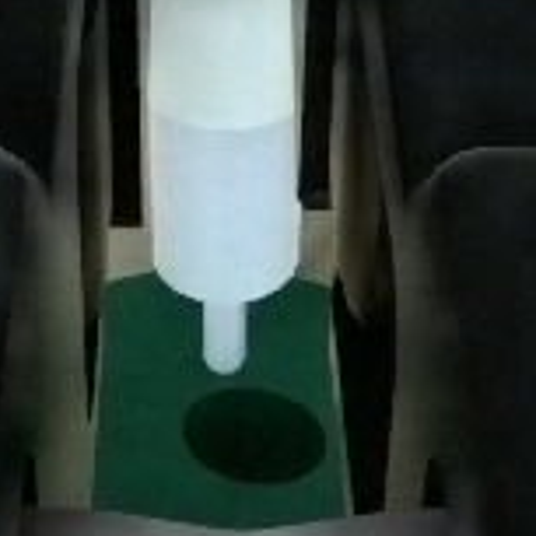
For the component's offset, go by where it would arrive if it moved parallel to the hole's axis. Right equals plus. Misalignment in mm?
-2.8 mm
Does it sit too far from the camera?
Yes.
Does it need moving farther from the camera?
No.
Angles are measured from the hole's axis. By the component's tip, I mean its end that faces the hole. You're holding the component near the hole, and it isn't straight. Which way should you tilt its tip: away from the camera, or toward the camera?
toward
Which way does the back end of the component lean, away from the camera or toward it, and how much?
Toward the camera, 6 degrees.
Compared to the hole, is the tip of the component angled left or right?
Right.
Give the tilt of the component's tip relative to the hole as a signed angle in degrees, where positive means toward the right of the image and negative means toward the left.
+7°
